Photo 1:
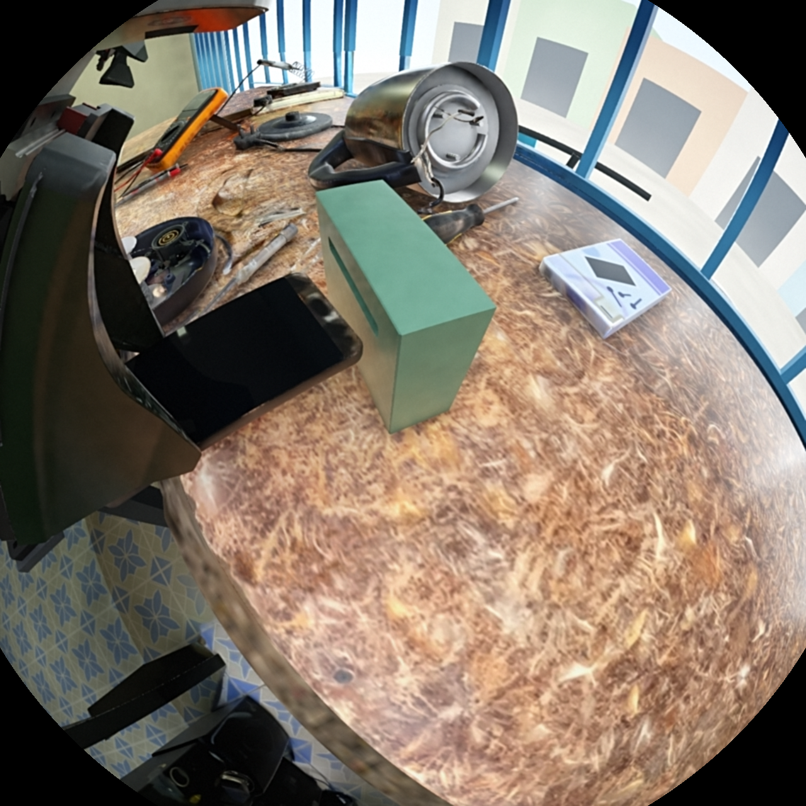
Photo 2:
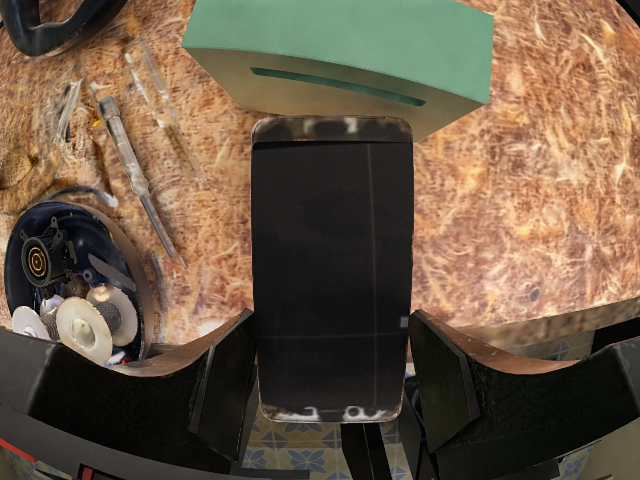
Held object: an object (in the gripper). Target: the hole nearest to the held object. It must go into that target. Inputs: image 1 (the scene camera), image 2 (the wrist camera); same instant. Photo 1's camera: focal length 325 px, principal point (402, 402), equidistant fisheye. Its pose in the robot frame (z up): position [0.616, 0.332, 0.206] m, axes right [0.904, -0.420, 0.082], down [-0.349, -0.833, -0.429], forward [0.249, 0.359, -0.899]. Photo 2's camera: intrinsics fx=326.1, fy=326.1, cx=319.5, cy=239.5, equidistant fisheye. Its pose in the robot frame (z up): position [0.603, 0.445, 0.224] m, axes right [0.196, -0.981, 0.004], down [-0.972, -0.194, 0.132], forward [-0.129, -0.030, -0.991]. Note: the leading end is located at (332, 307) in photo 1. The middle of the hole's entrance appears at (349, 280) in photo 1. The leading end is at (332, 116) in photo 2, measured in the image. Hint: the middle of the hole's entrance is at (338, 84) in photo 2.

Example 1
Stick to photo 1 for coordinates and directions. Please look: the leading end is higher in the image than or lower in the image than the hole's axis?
Lower

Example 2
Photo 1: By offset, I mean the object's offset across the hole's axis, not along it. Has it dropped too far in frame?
Yes

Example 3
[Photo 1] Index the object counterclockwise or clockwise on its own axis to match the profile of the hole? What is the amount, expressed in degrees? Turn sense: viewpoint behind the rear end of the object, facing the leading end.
1 degree clockwise

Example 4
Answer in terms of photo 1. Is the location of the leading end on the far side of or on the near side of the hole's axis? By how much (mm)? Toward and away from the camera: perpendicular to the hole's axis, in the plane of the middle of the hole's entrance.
10.6 mm to the far side

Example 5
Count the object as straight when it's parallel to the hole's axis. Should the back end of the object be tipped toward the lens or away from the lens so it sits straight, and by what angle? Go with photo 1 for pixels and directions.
Away from the lens, 10°

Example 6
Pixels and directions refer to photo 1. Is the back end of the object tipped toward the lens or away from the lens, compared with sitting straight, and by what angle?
Toward the lens, 10°

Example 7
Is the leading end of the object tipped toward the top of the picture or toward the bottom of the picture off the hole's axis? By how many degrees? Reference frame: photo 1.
6 degrees up
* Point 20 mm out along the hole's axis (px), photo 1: (310, 292)
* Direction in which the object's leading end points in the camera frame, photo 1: [0.80, -0.49, 0.36]
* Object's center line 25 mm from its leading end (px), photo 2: (332, 171)
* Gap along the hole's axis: 10.5 mm
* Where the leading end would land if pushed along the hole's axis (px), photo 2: (336, 95)
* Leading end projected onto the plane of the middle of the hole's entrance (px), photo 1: (351, 301)

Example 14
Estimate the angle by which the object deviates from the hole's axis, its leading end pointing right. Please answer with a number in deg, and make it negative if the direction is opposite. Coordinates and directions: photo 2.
-11
